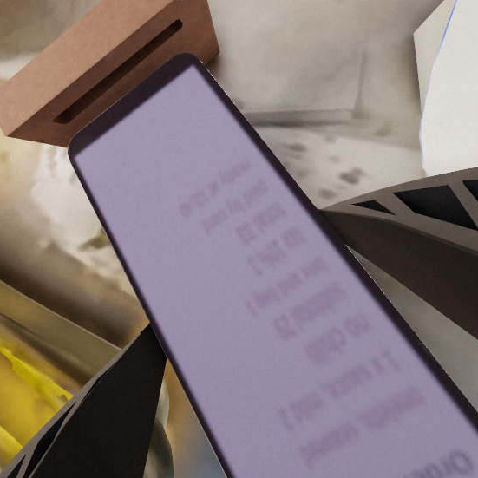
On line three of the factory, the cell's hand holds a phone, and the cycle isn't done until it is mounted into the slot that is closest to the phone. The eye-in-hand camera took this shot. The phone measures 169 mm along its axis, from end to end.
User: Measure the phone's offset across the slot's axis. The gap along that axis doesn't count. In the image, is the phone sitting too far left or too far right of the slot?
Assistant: Left
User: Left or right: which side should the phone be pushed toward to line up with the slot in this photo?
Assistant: right
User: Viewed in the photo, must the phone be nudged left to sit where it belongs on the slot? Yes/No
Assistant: No
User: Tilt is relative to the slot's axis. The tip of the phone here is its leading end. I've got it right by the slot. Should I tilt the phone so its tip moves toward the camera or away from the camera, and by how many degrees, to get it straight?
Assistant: Tip toward the camera, 2°
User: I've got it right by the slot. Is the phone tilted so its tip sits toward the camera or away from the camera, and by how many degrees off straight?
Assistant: Tip away from the camera, 2°
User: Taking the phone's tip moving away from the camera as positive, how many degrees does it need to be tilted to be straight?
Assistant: -2°
